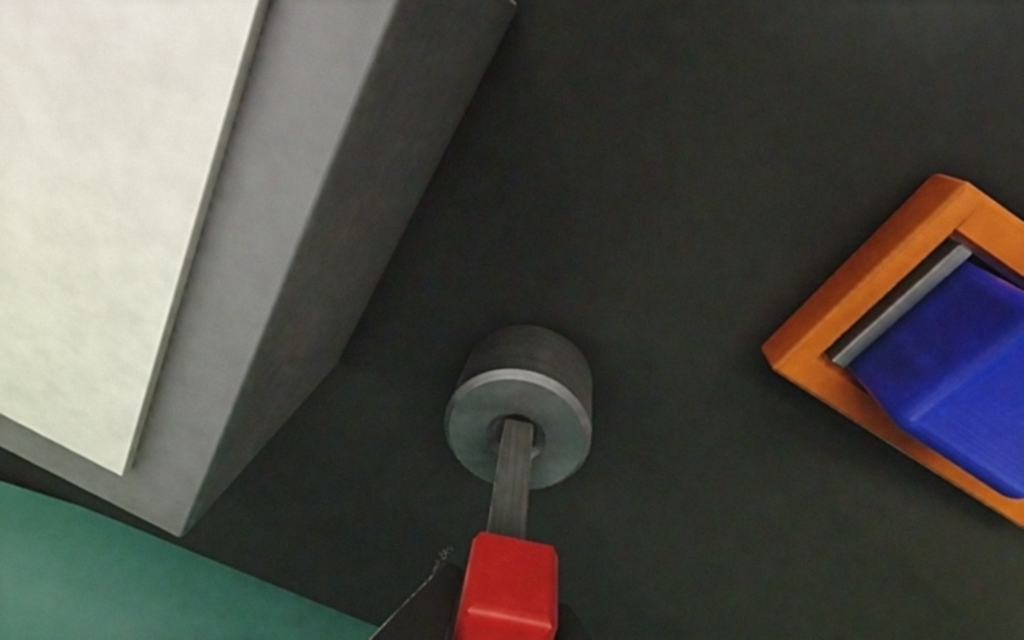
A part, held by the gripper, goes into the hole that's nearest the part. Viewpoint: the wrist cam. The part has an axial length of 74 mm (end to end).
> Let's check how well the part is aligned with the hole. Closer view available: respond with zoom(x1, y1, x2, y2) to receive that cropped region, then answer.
zoom(420, 340, 600, 520)
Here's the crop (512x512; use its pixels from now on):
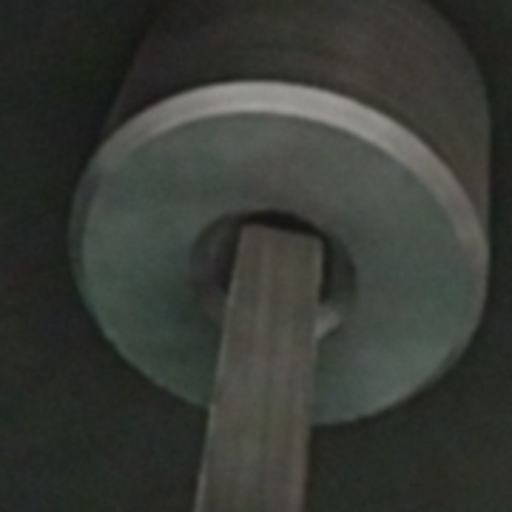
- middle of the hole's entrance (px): (271, 276)
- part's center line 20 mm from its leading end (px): (261, 395)
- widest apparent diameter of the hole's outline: 160 px
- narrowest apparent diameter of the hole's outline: 126 px
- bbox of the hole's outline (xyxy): [193, 211, 350, 339]
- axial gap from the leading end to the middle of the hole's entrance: 0.24 cm
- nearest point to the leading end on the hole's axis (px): (268, 291)
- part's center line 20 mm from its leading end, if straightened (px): (246, 400)
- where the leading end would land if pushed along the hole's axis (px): (280, 244)
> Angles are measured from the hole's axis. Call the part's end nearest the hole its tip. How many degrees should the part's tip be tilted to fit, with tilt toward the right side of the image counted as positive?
3.4°
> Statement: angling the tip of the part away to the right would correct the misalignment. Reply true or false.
true
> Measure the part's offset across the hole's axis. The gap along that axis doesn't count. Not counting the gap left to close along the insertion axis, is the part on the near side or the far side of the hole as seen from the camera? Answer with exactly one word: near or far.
near
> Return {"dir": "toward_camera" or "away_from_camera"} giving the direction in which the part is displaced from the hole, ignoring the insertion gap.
{"dir": "toward_camera"}
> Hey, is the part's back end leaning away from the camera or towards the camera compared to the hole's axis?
towards
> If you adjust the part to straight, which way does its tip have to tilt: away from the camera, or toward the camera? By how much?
Toward the camera, 2.4 degrees
